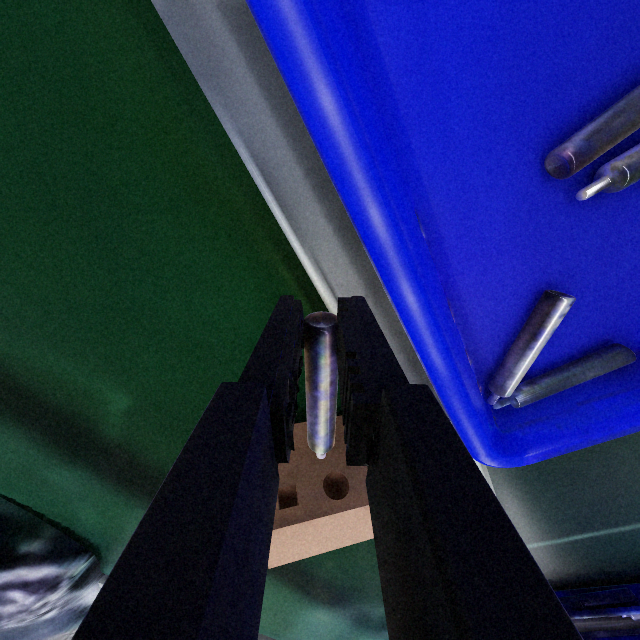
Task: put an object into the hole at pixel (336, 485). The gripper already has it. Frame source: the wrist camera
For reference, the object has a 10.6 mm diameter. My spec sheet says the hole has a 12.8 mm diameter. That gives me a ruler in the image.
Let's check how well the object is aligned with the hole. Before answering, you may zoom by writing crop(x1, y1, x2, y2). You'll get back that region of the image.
crop(220, 320, 410, 510)
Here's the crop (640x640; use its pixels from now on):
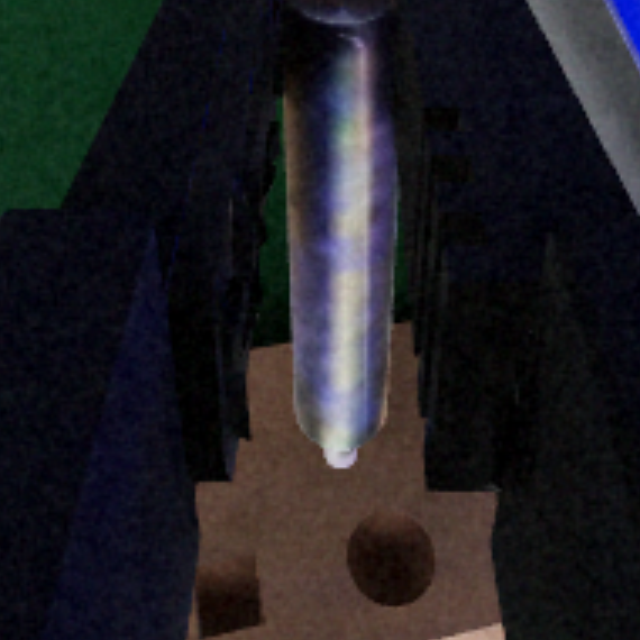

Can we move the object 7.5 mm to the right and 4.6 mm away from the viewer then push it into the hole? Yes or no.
Yes. It's already straight, so go ahead.
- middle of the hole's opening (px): [391, 556]
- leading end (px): [340, 458]
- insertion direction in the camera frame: [-0.02, 0.88, 0.48]
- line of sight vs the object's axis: 31 degrees
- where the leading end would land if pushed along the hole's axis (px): [336, 585]
